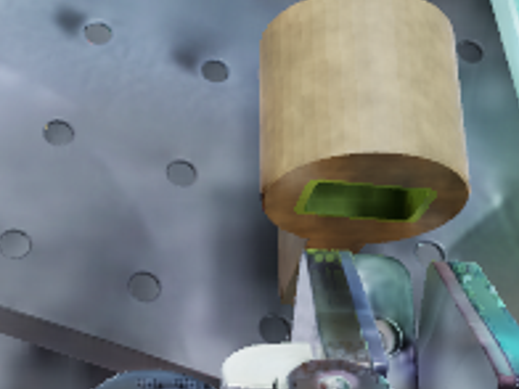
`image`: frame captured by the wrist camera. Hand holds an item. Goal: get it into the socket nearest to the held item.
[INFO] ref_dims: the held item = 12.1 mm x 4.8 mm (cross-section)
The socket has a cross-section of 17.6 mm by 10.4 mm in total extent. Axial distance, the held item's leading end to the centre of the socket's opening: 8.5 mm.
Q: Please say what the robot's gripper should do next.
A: Tilt the item's back end 6° toward the camera, pivoting on its leading end. Twist it 2° counterclockwise, as seen from its back end. Move the item 2.3 mm toward the camera. Then push it straight in.
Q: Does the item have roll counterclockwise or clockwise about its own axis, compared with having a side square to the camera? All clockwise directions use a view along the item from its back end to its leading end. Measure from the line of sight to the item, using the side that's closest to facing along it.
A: clockwise
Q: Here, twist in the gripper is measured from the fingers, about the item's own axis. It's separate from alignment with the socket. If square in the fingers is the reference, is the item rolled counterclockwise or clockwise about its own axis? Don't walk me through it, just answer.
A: clockwise
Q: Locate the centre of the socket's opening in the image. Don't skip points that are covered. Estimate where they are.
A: x=364, y=201
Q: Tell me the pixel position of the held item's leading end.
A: x=368, y=258
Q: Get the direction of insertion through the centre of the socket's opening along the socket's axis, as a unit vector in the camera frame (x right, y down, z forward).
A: [0.02, -0.89, 0.46]
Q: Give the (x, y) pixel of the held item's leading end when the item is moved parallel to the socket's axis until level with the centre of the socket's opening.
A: x=364, y=208
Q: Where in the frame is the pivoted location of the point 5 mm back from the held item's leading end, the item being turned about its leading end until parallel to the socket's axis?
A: x=369, y=288
